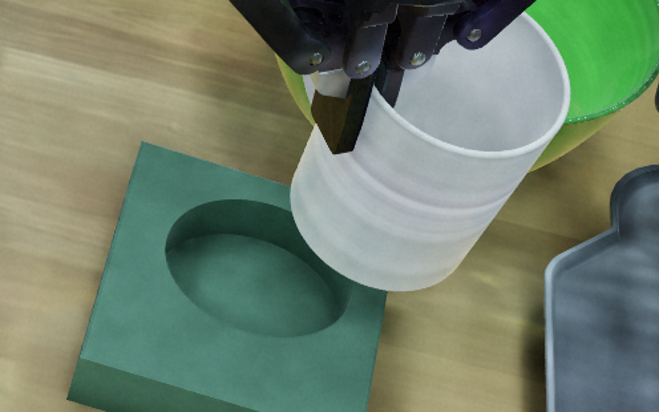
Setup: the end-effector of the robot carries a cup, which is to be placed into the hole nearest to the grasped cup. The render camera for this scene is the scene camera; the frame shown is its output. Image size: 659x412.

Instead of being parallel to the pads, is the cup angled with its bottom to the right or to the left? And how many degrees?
6° left
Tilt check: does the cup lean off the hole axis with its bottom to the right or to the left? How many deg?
5° left
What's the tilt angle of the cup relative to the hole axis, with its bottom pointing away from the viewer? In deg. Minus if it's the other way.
9
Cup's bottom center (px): (378, 216)
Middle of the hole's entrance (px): (259, 266)
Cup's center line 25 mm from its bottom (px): (402, 172)
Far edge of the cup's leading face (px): (403, 151)
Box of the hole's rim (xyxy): [165, 199, 352, 337]
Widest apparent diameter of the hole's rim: 194 px
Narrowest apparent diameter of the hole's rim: 128 px
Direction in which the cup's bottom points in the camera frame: [-0.30, 0.55, 0.78]
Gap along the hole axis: 35.9 mm
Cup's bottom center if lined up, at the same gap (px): (286, 192)
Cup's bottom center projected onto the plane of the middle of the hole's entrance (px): (349, 289)
